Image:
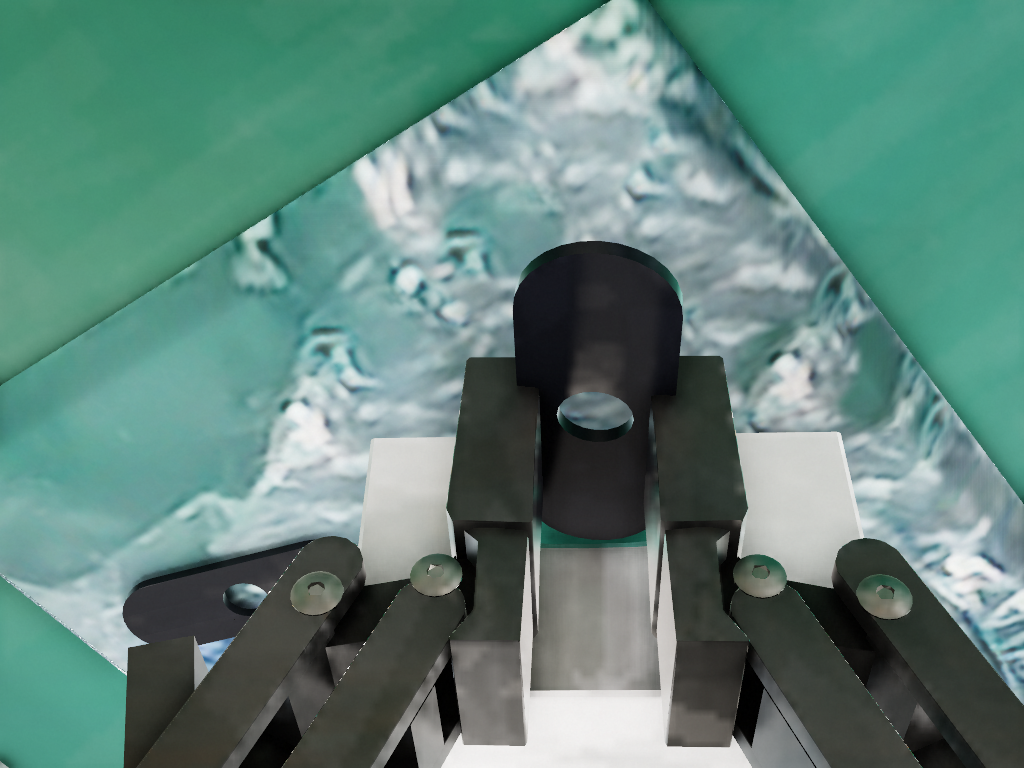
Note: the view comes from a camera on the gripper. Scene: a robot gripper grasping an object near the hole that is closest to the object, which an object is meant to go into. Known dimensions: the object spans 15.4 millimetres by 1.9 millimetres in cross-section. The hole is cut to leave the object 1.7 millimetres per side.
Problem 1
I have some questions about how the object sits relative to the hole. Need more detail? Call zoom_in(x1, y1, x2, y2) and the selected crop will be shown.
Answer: zoom_in(280, 140, 840, 700)
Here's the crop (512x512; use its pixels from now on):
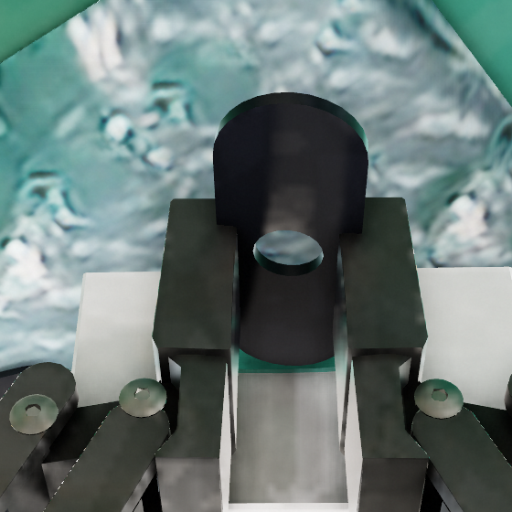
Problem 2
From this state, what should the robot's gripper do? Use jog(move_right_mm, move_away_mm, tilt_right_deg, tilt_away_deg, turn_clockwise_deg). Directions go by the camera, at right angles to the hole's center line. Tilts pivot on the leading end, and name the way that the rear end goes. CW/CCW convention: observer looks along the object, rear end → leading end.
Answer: jog(-0.8, 1.9, 0, 0, -6)
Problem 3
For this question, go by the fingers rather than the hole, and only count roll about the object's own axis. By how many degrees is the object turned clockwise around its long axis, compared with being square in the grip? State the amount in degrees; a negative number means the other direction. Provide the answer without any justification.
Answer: 5
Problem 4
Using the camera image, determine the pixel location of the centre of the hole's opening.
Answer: (280, 352)
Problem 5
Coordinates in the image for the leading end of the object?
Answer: (286, 359)
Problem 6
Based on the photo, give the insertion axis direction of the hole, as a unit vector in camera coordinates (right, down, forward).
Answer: [0.04, 0.68, 0.74]
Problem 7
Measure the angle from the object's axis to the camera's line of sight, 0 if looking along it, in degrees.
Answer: 35
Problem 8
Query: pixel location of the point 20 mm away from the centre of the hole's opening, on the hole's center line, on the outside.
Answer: (281, 246)
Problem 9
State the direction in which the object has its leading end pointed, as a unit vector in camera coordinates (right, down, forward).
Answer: [0.04, 0.67, 0.74]
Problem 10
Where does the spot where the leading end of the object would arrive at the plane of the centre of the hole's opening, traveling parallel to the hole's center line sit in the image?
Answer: (286, 364)
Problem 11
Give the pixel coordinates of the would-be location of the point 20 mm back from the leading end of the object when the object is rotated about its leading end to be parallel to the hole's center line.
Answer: (289, 252)
